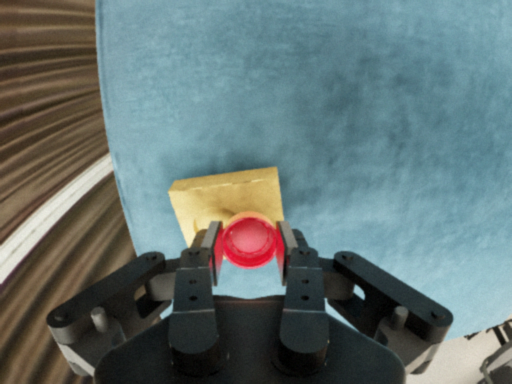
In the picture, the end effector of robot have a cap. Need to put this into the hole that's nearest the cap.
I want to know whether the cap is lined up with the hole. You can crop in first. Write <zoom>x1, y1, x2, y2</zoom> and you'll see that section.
<zoom>140, 110, 340, 310</zoom>
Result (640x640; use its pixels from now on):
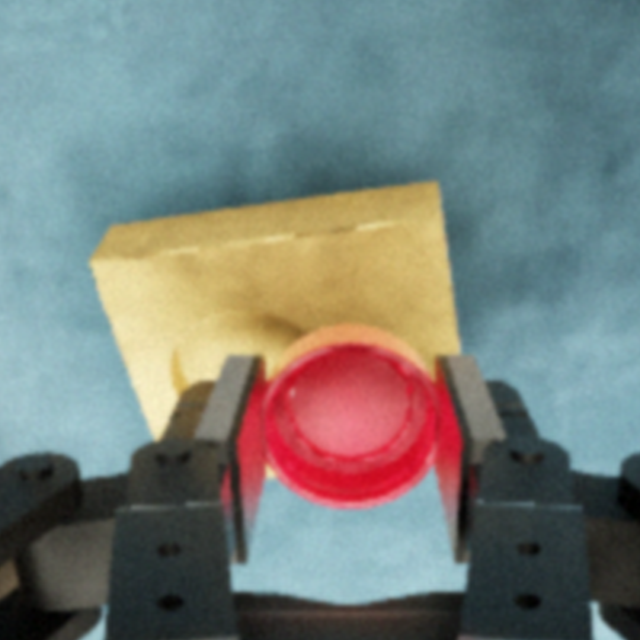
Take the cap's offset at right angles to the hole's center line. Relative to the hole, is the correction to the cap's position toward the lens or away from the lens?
Away from the lens
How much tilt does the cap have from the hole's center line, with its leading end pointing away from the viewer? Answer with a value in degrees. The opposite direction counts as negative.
+14
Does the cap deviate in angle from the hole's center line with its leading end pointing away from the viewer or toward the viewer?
Away
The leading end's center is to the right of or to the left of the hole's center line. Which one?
Right
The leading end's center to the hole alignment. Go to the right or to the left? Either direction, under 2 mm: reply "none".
Left
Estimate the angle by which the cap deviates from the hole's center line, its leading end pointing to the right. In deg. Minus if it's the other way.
-2
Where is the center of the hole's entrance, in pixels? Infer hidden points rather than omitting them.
[250, 380]
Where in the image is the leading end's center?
[349, 401]
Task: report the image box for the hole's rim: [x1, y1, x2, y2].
[170, 310, 333, 442]
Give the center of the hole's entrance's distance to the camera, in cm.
18.4 cm
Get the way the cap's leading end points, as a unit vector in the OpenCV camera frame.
[-0.04, -0.27, 0.96]
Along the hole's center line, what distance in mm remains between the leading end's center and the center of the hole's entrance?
19.1 mm
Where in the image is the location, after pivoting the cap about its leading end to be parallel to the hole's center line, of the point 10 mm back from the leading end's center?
[346, 436]
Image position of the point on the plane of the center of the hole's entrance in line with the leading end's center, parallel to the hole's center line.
[355, 344]
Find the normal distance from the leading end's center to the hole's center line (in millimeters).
24.9 mm
